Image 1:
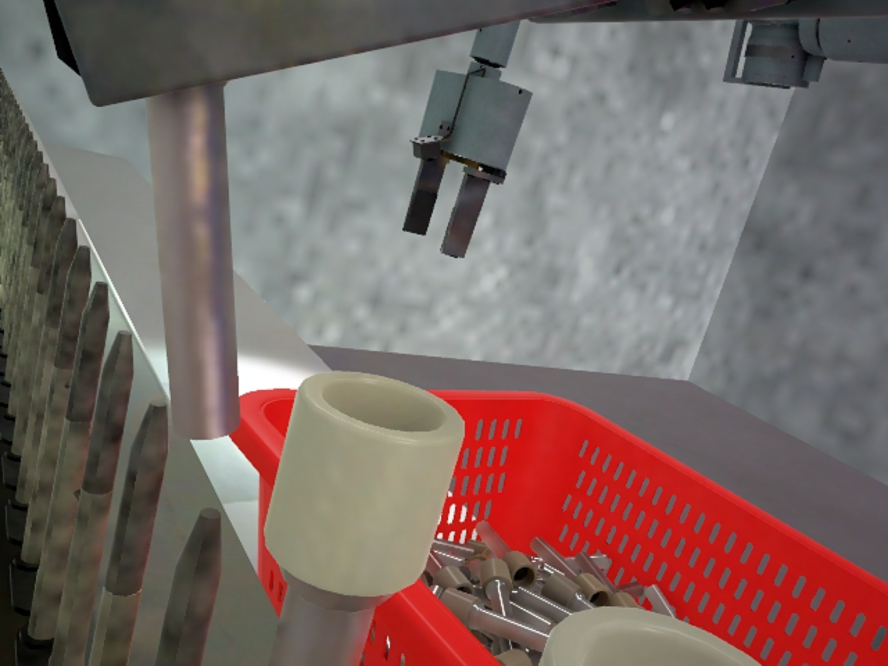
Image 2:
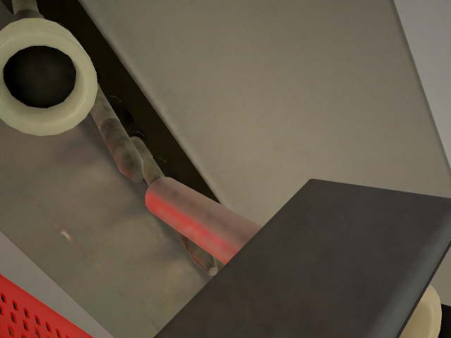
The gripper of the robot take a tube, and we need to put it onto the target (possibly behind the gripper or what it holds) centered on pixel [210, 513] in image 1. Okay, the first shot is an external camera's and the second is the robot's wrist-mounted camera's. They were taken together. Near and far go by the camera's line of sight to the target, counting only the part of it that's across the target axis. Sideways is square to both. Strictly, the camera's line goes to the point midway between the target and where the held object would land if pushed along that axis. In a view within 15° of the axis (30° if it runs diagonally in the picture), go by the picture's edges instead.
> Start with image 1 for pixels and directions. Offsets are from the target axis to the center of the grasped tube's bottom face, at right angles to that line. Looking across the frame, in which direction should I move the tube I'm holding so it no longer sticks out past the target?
To the right.
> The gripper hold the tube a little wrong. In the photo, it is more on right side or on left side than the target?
Left side
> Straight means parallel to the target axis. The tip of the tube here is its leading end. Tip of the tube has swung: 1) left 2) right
2
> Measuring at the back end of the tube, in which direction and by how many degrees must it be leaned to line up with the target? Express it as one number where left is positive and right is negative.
-14°
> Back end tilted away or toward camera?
toward
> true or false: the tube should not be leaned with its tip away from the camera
true
